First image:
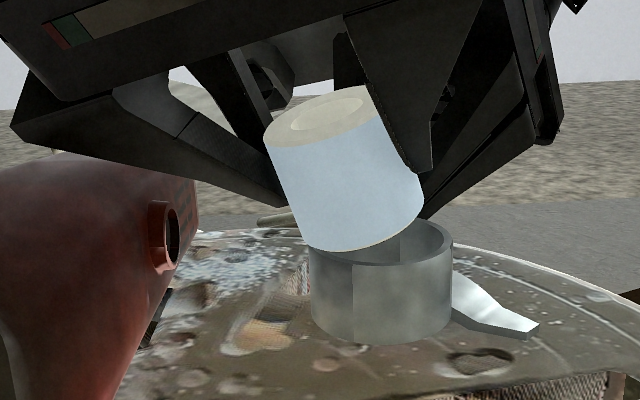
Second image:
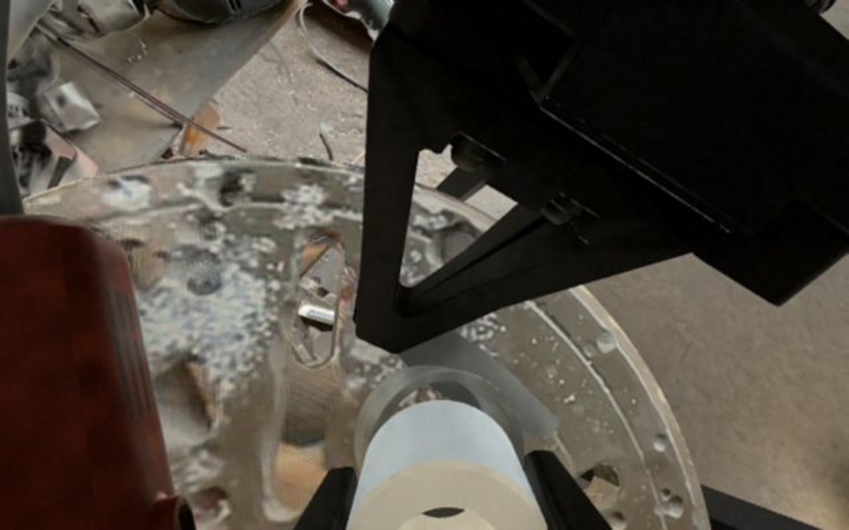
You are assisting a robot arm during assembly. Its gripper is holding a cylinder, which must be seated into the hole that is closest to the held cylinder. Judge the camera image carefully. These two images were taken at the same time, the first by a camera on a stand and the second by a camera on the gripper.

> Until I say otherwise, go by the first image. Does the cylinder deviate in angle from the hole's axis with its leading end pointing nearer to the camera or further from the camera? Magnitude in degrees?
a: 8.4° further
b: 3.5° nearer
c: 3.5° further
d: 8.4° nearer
a
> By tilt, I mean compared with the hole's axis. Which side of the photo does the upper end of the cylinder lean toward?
The left.
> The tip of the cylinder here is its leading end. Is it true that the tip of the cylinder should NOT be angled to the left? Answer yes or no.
no
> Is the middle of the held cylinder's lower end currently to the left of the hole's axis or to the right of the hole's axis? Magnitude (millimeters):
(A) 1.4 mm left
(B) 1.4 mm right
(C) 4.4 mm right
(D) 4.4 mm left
D
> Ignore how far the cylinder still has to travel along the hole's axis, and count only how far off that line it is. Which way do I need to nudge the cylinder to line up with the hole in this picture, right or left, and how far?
Right, 4.4 mm
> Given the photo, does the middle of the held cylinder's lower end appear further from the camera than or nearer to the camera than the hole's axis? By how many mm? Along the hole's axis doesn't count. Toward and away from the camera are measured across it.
Nearer, 1.6 mm
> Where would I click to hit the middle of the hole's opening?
(379, 237)
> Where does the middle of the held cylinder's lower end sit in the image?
(363, 219)
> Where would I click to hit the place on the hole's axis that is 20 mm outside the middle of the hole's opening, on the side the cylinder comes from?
(379, 167)
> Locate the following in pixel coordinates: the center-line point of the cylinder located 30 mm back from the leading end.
(328, 119)
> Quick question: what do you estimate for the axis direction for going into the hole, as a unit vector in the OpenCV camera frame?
[0.04, 0.95, 0.31]
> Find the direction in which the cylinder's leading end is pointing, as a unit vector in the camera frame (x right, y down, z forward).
[0.33, 0.86, 0.40]
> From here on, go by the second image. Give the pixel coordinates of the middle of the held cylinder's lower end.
(440, 473)
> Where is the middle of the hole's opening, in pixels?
(449, 455)
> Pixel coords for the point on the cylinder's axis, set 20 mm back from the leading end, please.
(444, 524)
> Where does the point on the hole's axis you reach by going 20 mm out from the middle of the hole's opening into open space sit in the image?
(480, 479)
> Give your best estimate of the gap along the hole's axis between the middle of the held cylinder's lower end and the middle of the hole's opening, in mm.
6.0 mm
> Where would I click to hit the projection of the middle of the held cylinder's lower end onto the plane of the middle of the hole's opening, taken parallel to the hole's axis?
(432, 466)
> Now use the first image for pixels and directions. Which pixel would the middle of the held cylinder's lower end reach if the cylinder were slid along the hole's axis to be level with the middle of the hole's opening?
(363, 239)
